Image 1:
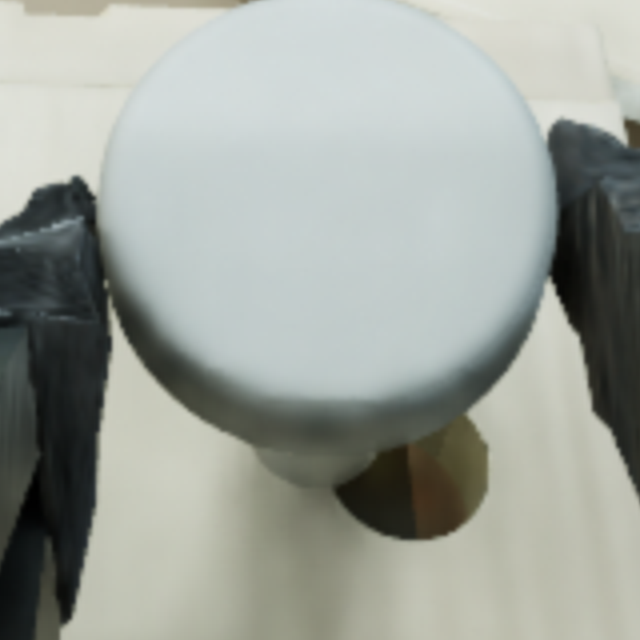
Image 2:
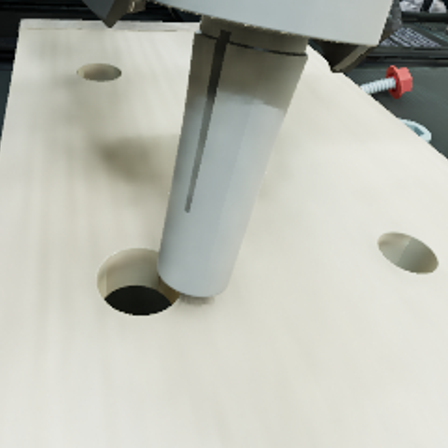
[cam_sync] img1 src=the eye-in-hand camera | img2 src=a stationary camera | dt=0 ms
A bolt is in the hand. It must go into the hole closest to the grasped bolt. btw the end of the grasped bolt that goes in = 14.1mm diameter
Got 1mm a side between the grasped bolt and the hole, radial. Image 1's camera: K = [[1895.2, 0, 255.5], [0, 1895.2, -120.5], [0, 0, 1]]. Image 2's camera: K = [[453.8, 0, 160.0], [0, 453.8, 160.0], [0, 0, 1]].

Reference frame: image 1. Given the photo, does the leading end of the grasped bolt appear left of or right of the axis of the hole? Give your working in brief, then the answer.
Leading end at (315, 418), hole at (407, 459)
Gap along the axis ≈ 3.3 mm
Pushed straight in, it lands at (311, 434)
Its miss has a component of 99.3 px left
Scale that way ≈ 10.33 px/mm
Offset = 99.3 / 10.33 = 9.6 mm
Final answer: Left
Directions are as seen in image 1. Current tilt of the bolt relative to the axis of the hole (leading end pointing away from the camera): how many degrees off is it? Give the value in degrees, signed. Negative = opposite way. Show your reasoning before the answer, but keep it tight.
Leading end at (315, 418)
50 mm back along its center line: (326, 214)
If it were straight, that would be at (403, 108)
The difference has a component of 115.3 px toward the camera
At about 10.62 px/mm, that's 115.3 / 10.62 = 10.9 mm
Its tail end leans asin(10.9 / 50) = 13° that way, so its leading end points away from the camera
Final answer: 13
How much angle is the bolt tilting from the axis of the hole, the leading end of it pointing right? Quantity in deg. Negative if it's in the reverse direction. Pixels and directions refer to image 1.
3
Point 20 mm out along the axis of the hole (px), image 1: (445, 356)
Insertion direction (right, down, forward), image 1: [-0.11, 0.69, 0.72]
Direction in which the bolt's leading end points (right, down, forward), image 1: [0.01, 0.54, 0.84]
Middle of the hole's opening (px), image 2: (139, 279)
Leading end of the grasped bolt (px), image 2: (192, 273)
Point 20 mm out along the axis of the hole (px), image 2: (147, 197)
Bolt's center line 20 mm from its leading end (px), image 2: (216, 177)
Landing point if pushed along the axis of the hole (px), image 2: (190, 285)
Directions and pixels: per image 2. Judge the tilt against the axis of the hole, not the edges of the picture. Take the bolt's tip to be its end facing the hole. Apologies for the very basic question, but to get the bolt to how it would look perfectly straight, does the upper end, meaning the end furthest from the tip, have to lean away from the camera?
No
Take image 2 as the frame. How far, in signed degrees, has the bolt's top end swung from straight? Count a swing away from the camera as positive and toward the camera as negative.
+12°
